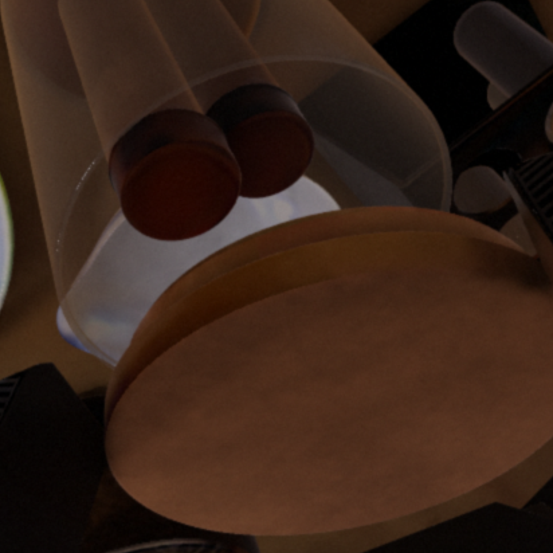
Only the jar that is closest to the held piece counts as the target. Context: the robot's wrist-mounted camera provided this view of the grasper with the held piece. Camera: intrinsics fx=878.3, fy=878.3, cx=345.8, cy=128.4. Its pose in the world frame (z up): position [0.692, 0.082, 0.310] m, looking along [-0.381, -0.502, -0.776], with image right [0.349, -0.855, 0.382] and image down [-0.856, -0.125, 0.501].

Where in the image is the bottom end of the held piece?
(341, 343)
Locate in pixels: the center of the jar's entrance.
(269, 240)
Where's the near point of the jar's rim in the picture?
(186, 88)
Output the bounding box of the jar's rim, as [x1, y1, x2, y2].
[62, 63, 447, 387]
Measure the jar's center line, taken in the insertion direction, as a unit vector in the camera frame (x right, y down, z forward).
[-0.38, -0.50, 0.78]
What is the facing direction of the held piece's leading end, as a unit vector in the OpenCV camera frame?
[-0.19, -0.67, 0.71]
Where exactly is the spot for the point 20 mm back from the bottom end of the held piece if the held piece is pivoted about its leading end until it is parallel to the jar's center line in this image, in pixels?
(378, 410)
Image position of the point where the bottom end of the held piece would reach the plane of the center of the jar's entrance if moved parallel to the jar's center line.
(298, 265)
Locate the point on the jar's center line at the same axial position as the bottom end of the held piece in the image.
(310, 318)
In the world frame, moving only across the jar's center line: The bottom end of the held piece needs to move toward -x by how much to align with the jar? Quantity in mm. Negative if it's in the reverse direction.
-7
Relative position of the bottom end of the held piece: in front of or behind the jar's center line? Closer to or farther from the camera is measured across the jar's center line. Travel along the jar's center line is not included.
Behind
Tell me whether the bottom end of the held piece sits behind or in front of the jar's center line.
Behind
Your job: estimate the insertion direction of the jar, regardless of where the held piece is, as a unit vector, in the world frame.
[0.00, 0.00, -1.00]
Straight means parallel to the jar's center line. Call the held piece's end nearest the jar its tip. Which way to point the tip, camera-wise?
Away from the camera.
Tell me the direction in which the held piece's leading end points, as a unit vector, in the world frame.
[0.24, -0.12, -0.96]
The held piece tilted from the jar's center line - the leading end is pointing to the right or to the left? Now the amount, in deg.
Right, 14°
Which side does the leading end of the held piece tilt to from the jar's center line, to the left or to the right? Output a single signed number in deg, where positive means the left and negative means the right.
-14
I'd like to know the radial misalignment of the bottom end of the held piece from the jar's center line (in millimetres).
12 mm
